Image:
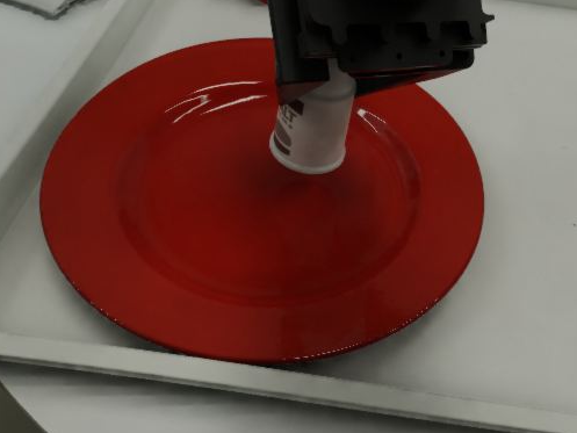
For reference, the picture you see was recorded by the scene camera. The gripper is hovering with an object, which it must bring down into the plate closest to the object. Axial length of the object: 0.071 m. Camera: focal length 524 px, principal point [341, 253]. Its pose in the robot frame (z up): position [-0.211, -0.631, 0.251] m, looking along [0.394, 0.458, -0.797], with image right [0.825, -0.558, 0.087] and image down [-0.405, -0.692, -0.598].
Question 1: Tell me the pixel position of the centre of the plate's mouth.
[276, 170]

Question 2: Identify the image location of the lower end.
[307, 148]

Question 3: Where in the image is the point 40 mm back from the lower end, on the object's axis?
[318, 91]

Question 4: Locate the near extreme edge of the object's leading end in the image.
[308, 174]

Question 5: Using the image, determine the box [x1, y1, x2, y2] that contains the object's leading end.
[269, 123, 344, 174]

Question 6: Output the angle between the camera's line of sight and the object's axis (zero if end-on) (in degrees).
50 deg

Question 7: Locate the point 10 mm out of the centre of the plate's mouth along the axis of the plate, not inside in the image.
[276, 158]

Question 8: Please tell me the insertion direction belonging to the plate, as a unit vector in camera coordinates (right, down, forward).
[-0.09, 0.60, 0.80]

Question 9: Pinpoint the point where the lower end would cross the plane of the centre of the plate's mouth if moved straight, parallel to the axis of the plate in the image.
[307, 159]

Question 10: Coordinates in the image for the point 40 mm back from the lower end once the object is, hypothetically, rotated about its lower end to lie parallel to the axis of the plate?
[310, 92]

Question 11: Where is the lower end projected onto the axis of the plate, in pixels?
[276, 160]

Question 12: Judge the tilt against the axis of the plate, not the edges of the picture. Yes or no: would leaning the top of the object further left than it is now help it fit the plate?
yes

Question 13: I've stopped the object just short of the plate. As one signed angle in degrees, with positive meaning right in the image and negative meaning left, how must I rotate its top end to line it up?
-7°

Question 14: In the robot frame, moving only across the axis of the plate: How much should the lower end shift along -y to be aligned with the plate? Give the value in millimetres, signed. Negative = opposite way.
0.0

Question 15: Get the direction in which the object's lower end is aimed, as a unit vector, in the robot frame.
[-0.11, 0.03, -0.99]

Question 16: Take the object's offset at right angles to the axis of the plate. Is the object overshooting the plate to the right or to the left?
right

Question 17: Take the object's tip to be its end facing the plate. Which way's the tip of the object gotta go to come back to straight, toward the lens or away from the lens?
Away

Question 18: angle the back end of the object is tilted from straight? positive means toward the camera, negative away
-2°

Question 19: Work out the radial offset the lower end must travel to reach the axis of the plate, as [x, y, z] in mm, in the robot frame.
[-21.3, 0.0, 0.0]

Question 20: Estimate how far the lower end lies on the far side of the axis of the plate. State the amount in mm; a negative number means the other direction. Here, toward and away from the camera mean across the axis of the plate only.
11.1

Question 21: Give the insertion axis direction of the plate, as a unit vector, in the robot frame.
[0.00, 0.00, -1.00]
